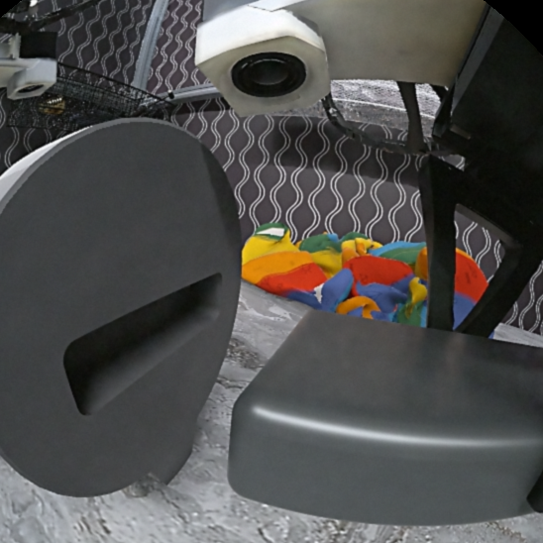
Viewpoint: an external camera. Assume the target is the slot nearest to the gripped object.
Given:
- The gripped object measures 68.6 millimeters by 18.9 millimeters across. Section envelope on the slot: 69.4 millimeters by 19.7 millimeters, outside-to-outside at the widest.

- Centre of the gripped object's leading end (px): (281, 365)
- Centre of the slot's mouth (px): (167, 327)
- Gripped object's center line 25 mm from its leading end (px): (384, 383)
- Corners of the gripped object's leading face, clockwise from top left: (305, 309), (298, 354), (219, 491), (225, 398)
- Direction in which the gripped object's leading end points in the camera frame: [-0.94, -0.15, 0.30]
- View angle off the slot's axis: 56°
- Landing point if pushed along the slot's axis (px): (162, 328)
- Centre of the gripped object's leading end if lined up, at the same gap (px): (283, 362)
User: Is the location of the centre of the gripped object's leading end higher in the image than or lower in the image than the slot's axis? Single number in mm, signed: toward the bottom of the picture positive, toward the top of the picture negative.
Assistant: +0.8
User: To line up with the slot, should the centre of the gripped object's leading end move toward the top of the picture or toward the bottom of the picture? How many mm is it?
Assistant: Up, 0.8 mm
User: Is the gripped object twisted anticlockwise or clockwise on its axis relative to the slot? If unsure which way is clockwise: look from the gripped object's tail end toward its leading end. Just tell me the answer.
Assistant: Clockwise
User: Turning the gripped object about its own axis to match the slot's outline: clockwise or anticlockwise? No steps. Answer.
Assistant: Anticlockwise
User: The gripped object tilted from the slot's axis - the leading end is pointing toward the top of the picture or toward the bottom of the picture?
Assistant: Down
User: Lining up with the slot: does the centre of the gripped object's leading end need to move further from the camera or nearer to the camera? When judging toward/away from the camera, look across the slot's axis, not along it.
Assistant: Further
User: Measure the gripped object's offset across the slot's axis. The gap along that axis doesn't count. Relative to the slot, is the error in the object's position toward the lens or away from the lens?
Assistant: Toward the lens
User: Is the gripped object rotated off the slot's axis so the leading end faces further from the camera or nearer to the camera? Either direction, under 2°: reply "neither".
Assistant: neither
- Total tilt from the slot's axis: 4°
